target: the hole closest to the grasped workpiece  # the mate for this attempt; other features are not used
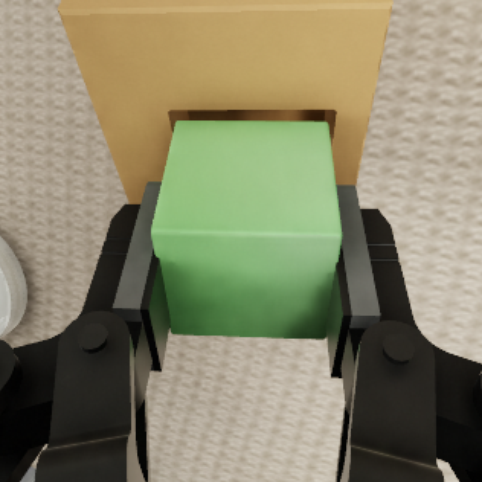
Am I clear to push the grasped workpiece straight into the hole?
Not yet. Tilt the grasped workpiece's rear end 10.1° to the far side, pivoting on its leading end. Move the grasped workpiece 4.1 mm to the far side. Then push it straight in.

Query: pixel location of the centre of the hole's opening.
[253, 163]

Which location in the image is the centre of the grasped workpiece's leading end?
[251, 176]

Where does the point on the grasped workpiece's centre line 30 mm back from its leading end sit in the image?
[247, 269]

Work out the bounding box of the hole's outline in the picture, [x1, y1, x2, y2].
[167, 109, 337, 207]

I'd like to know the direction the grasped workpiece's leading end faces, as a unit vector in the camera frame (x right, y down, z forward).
[0.06, -0.67, 0.74]

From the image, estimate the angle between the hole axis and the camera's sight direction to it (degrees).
50.8°

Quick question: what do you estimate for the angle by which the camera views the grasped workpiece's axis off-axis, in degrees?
42.1°

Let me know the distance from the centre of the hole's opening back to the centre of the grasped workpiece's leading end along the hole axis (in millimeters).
7.6 mm

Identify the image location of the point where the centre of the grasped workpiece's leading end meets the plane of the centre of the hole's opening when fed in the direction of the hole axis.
[252, 153]
